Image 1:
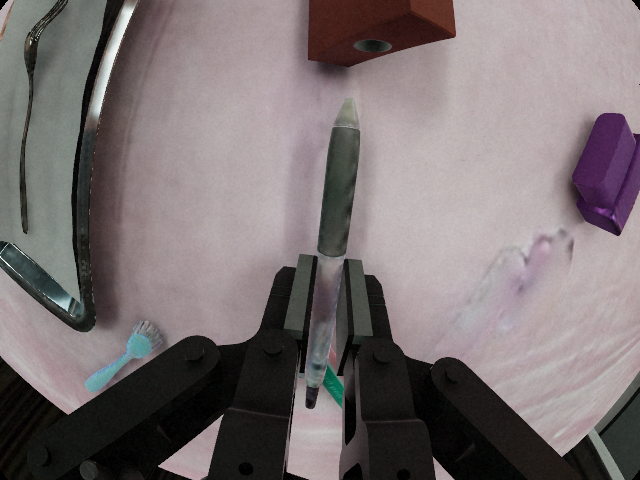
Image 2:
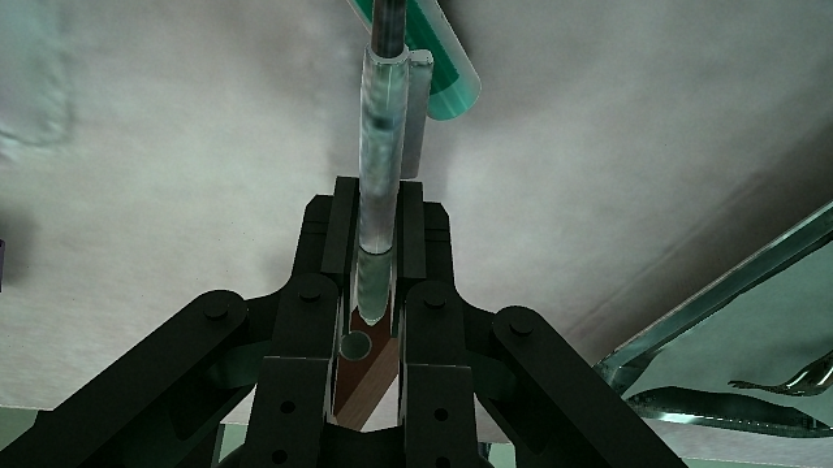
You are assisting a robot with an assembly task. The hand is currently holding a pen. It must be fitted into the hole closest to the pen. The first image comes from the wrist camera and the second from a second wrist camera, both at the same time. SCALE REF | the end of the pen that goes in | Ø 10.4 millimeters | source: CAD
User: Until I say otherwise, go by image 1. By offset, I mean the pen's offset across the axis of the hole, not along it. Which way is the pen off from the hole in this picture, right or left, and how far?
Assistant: Left, 7.3 mm

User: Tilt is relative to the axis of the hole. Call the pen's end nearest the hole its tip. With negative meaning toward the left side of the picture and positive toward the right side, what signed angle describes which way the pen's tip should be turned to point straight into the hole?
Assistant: -5°

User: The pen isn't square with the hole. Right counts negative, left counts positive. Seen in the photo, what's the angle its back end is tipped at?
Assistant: 5°
